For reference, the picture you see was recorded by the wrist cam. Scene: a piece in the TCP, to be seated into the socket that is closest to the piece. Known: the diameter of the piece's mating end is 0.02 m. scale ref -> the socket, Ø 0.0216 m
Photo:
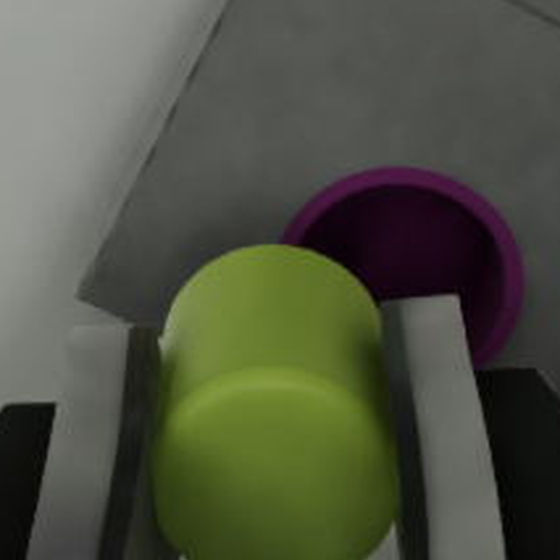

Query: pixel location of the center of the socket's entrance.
(397, 284)

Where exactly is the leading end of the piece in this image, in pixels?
(275, 345)

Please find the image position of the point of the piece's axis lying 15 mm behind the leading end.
(270, 427)

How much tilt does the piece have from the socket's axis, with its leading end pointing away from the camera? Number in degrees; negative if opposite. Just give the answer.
-1

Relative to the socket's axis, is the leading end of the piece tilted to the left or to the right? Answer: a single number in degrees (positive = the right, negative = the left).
0

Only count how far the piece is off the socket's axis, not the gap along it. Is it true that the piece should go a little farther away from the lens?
Yes

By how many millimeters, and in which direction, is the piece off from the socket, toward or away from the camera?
3 mm toward the camera

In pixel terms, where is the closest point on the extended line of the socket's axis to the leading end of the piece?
(406, 372)

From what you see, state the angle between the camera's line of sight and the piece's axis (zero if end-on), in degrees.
26

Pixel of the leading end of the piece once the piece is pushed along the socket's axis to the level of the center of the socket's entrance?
(281, 260)

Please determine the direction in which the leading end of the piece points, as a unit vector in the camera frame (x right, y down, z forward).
[0.01, -0.38, 0.92]

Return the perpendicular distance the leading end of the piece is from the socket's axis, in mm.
12
